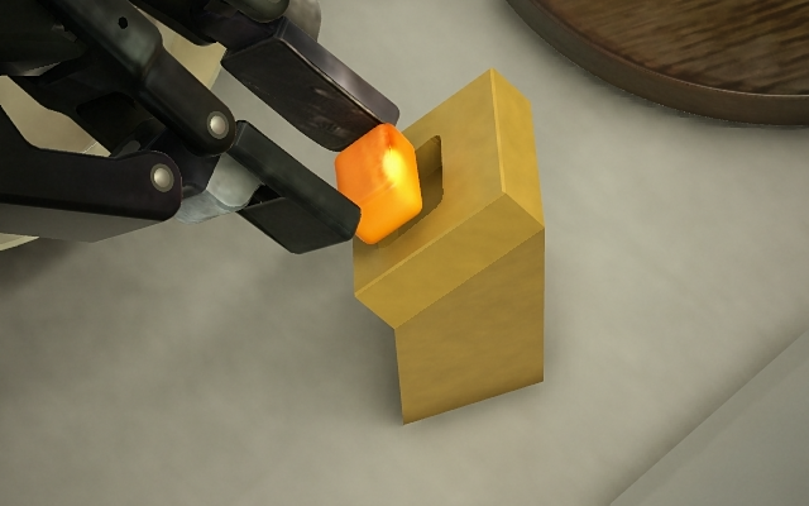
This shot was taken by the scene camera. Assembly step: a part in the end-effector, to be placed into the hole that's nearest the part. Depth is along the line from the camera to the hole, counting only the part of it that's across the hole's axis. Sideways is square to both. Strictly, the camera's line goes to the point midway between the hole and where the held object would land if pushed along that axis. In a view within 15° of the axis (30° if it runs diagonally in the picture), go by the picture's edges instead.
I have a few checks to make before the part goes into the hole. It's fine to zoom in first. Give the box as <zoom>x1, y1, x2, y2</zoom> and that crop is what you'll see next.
<zoom>320, 90, 550, 320</zoom>
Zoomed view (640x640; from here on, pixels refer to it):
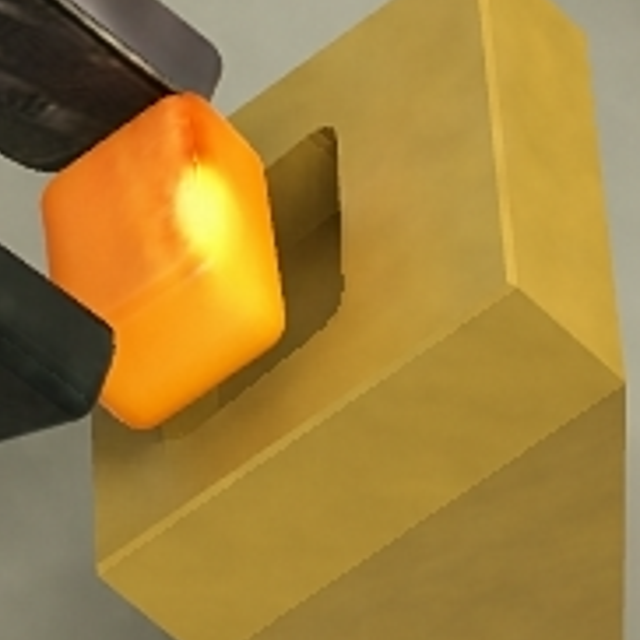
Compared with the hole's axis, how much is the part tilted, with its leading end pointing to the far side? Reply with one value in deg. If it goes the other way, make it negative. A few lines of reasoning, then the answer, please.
Leading end at [208, 301]
10 mm back along its center line: [135, 235]
If it were straight, that would be at [125, 229]
The difference has a component of 10.0 px to the near side
At about 6.1 px/mm, that's 10.0 / 6.1 = 1.6 mm
Its back end leans asin(1.6 / 10) = 9° that way, so its leading end points to the far side
=> 9
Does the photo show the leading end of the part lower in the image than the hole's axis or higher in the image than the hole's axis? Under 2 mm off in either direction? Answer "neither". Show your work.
Leading end at [208, 301], hole at [249, 282]
Gap along the axis ≈ 3.1 mm
Pushed straight in, it lands at [234, 323]
Its miss has a component of 40.9 px toward the bottom of the picture
Scale that way ≈ 12.48 px/mm
Offset = 40.9 / 12.48 = 3.3 mm
=> lower
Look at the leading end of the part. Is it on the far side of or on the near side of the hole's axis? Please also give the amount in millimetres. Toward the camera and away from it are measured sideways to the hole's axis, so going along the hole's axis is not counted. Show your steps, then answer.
Leading end at [208, 301], hole at [249, 282]
Gap along the axis ≈ 3.1 mm
Pushed straight in, it lands at [234, 323]
Its miss has a component of 14.8 px to the near side
Scale that way ≈ 6.2 px/mm
Offset = 14.8 / 6.2 = 2.4 mm
=> near side, 2.4 mm
